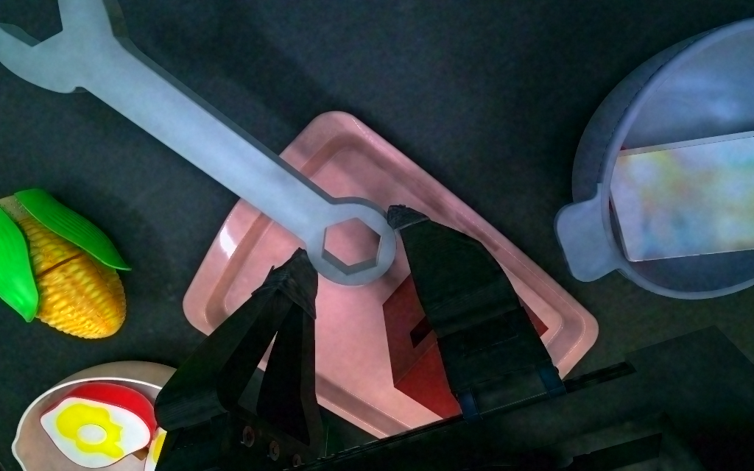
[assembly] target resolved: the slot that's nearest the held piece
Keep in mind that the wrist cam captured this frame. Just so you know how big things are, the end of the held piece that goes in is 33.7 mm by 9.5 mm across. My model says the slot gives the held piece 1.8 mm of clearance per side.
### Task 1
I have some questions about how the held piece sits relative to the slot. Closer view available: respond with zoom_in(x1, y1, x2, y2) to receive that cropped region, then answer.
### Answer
zoom_in(140, 0, 590, 450)
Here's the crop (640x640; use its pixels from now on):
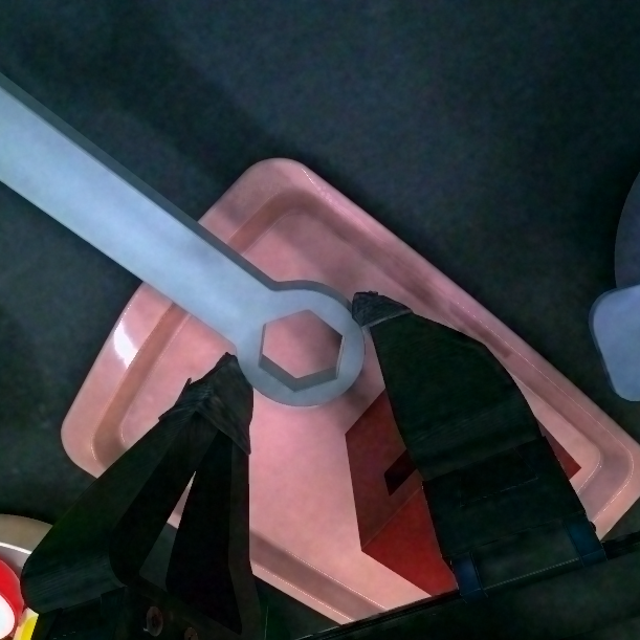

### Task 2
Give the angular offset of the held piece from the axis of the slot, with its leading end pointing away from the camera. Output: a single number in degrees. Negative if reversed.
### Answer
1

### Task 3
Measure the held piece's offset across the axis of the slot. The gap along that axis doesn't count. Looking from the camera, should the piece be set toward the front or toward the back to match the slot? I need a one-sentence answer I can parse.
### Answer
It should be set toward the front.

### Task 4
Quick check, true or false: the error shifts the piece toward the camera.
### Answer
False

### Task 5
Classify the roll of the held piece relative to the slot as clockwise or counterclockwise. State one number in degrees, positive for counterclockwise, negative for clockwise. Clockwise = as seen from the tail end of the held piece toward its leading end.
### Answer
-6

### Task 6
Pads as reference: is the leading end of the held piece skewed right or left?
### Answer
Right
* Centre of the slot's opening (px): [425, 443]
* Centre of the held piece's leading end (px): [350, 380]
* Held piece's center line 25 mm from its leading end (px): [285, 332]
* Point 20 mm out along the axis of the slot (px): [376, 408]
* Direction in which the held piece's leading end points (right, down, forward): [0.77, 0.58, 0.25]
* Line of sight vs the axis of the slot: 62°
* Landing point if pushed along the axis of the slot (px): [423, 434]
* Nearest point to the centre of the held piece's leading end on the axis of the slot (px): [349, 388]
